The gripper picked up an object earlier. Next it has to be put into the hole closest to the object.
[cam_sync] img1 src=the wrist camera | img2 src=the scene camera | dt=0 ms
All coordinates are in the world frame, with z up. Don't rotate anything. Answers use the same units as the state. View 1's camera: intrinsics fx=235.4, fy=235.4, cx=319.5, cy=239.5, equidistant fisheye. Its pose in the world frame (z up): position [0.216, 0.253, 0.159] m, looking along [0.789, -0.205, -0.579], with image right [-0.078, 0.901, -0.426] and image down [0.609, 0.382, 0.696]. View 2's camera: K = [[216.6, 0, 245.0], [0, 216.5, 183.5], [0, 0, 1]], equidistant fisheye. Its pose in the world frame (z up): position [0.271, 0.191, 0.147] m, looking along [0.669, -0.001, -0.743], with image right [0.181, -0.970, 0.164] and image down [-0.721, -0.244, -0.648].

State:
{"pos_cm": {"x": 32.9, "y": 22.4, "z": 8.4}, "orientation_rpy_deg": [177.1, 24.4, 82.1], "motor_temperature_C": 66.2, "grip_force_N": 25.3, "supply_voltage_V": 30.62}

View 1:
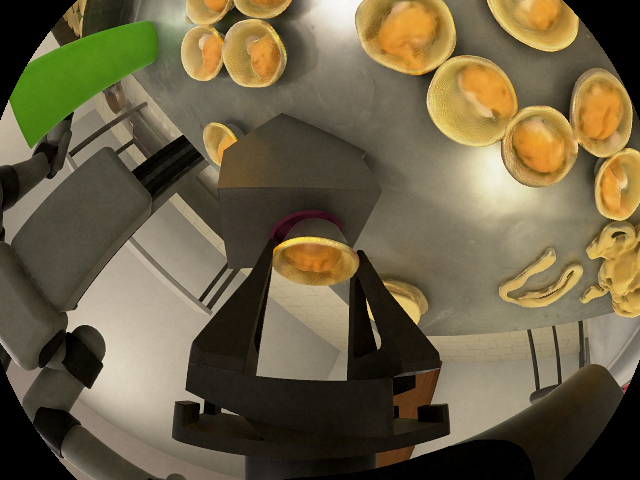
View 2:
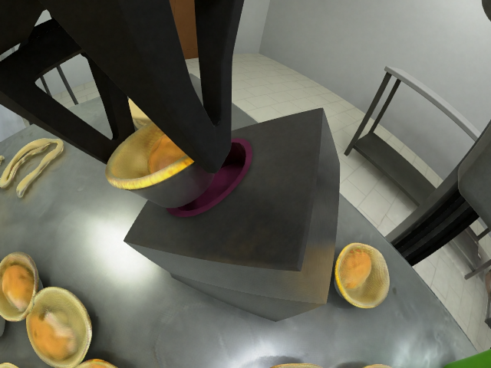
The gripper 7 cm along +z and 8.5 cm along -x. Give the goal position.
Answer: {"x": 24.4, "y": 22.4, "z": 15.4}
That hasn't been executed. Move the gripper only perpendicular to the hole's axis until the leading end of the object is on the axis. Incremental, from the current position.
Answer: {"x": 1.0, "y": -0.4, "z": 0.3}
